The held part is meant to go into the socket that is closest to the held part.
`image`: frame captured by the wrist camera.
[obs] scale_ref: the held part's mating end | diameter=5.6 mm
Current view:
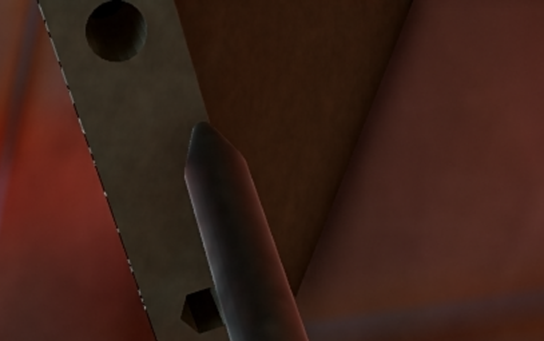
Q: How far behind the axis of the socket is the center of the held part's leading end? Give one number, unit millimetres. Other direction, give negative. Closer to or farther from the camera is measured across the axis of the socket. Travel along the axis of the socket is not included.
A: +3.5

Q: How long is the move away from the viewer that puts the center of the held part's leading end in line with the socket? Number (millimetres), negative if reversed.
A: -3.5

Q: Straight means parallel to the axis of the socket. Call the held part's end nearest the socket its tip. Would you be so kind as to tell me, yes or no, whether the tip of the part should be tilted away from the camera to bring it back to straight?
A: Yes

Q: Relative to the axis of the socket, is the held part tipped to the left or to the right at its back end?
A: left

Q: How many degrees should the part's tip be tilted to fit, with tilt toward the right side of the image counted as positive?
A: -5°

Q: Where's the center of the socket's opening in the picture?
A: (116, 31)

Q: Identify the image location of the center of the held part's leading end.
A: (203, 131)

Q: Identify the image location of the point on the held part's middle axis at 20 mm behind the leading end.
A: (235, 243)

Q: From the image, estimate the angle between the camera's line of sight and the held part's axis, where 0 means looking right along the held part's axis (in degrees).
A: 27

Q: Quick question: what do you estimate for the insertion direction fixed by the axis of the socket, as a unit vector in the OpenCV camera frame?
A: [-0.26, -0.58, 0.77]

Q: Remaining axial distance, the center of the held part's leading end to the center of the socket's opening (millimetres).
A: 23.5 mm

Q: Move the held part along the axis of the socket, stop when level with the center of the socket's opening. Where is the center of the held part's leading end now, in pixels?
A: (162, 48)
